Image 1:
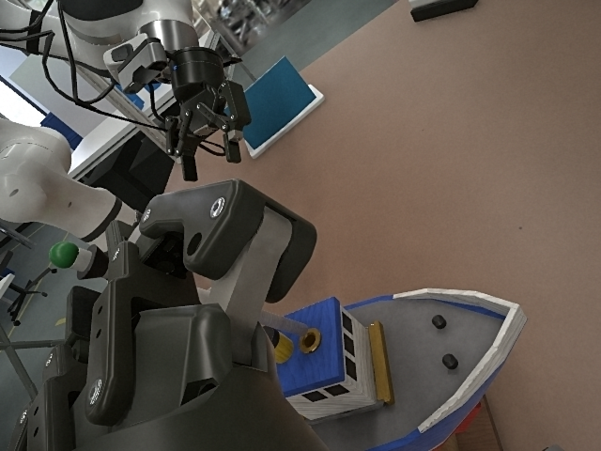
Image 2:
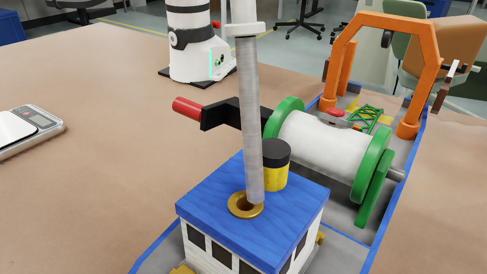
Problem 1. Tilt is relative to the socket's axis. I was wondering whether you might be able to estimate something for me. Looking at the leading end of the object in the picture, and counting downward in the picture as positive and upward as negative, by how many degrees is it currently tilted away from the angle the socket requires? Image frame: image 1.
-14°
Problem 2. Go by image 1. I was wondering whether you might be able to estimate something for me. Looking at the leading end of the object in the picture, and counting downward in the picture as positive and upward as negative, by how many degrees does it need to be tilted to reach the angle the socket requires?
+14°
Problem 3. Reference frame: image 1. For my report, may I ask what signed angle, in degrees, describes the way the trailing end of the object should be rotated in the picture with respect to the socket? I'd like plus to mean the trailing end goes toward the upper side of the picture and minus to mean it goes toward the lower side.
+14°
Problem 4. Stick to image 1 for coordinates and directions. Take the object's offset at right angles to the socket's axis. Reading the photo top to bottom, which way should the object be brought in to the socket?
Toward the bottom
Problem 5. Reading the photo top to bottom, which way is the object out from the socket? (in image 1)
Toward the top
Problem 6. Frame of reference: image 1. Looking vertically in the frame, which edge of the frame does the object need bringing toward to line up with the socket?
The bottom edge
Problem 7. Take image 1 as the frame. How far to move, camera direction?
4 mm toward the camera.
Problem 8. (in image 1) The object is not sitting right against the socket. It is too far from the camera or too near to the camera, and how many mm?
Too far from the camera, by 4 mm.
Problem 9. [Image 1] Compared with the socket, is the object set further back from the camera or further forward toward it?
Further back
